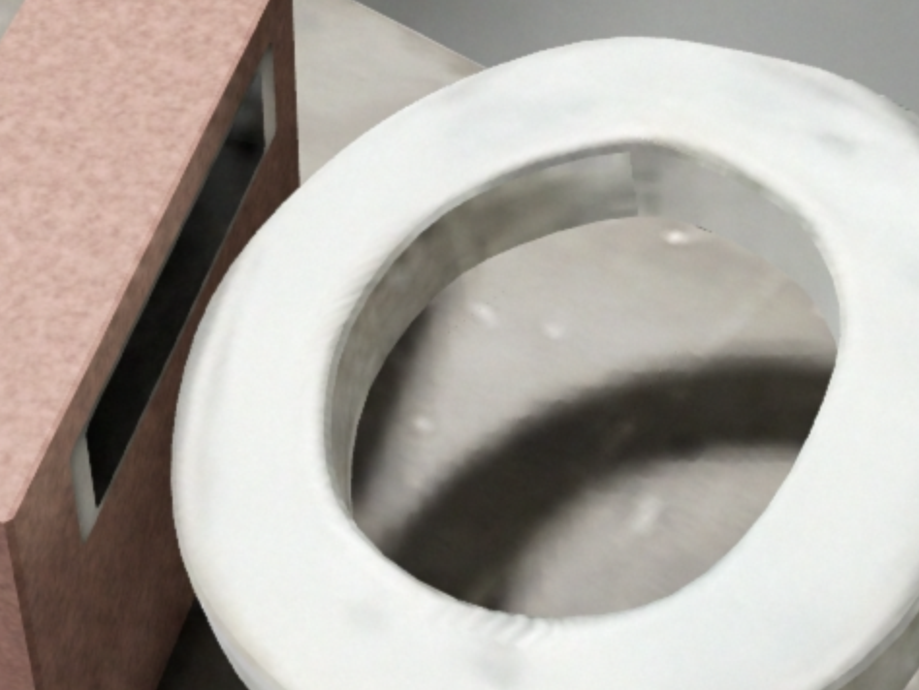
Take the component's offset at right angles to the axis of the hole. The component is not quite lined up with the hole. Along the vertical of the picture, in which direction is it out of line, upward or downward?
Downward
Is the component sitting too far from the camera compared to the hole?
No
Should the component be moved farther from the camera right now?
Yes
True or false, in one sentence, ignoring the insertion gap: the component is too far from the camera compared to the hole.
False, it is not too far from the camera.
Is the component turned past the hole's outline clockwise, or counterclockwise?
counterclockwise
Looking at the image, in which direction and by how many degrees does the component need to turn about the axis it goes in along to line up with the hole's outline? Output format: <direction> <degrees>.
clockwise 10
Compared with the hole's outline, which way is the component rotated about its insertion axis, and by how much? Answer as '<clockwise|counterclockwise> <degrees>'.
counterclockwise 10
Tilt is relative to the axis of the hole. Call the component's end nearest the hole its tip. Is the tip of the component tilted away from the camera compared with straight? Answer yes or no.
yes
